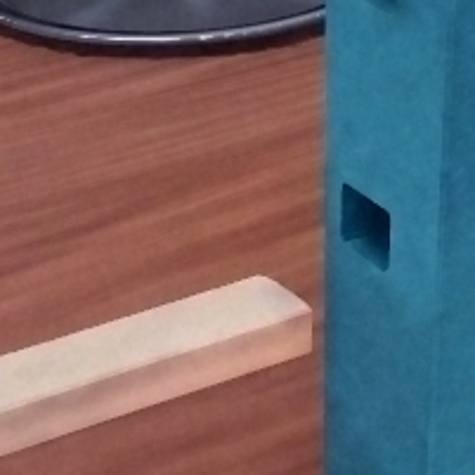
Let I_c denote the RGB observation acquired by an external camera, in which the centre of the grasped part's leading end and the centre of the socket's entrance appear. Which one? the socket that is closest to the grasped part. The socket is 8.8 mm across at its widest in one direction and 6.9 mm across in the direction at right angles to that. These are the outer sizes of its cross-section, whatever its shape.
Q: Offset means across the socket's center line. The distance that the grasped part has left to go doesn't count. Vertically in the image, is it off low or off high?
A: Low
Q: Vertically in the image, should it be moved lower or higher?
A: Higher
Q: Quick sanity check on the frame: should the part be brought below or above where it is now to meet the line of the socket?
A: Above
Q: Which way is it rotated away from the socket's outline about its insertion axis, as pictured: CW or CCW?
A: CW
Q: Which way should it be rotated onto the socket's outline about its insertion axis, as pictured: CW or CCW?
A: CCW
